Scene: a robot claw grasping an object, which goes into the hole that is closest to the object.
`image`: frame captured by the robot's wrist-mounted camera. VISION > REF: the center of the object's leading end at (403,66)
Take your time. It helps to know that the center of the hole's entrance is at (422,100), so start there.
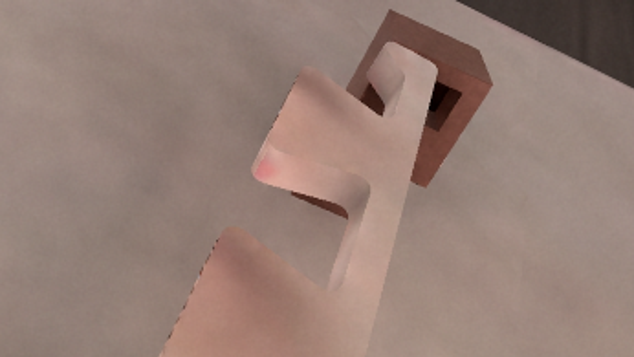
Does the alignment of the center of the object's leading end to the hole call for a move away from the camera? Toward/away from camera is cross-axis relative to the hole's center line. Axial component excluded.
yes
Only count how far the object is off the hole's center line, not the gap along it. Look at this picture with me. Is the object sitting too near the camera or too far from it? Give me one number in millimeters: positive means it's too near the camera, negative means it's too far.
+12 mm
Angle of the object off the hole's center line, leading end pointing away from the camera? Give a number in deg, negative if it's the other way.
-11
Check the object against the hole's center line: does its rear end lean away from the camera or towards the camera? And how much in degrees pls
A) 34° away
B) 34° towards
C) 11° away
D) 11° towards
C
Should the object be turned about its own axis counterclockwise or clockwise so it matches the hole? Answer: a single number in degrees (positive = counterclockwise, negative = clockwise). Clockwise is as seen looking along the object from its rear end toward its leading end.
2
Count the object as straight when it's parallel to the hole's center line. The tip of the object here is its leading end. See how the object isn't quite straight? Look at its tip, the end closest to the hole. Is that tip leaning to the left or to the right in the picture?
Right
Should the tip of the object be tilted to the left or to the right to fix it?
The tip should be tilted to the left.
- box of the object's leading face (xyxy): [369, 38, 438, 93]
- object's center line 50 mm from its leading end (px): (357,215)
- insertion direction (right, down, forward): [0.18, -0.56, 0.81]
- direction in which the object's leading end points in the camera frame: [0.33, -0.71, 0.62]
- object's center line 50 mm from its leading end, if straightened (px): (413,165)
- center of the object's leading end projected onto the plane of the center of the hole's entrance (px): (401,54)
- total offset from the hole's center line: 13 mm
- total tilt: 16°
